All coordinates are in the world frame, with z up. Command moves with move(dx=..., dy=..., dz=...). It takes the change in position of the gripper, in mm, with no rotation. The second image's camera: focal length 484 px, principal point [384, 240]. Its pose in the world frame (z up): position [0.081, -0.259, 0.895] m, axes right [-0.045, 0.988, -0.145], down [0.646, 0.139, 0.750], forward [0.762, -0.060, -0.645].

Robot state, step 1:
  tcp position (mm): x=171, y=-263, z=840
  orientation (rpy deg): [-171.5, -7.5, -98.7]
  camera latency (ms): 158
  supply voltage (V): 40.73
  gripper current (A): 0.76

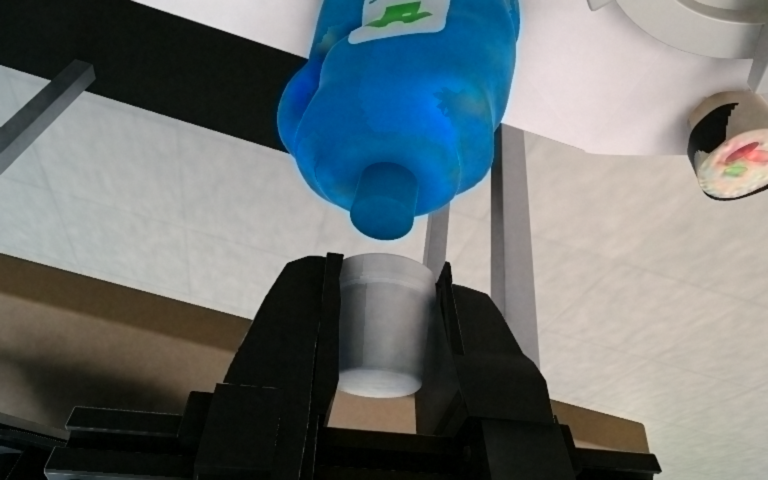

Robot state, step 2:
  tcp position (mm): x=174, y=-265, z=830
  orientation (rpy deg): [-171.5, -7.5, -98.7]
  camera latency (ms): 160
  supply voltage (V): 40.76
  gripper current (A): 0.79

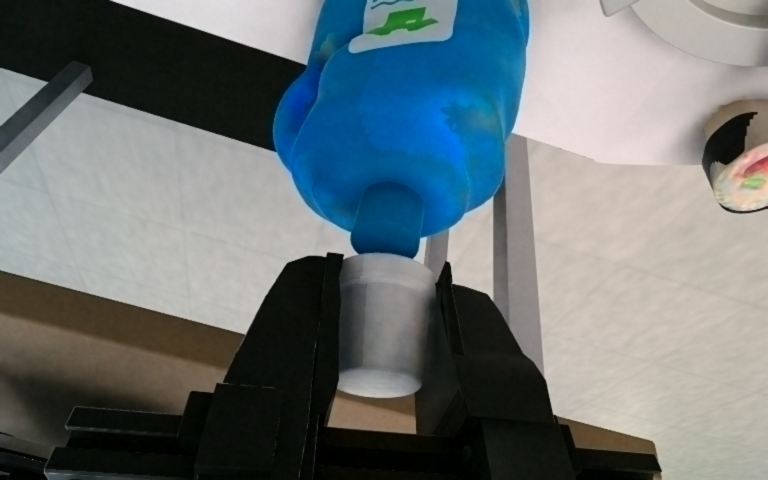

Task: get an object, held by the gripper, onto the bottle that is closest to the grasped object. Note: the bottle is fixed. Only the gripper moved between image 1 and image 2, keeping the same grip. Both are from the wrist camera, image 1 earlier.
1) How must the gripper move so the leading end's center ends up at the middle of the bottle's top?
move(dx=-9, dy=0, dz=-4)

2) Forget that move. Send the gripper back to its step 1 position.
move(dx=-3, dy=2, dz=10)

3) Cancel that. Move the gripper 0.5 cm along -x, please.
move(dx=-5, dy=0, dz=0)
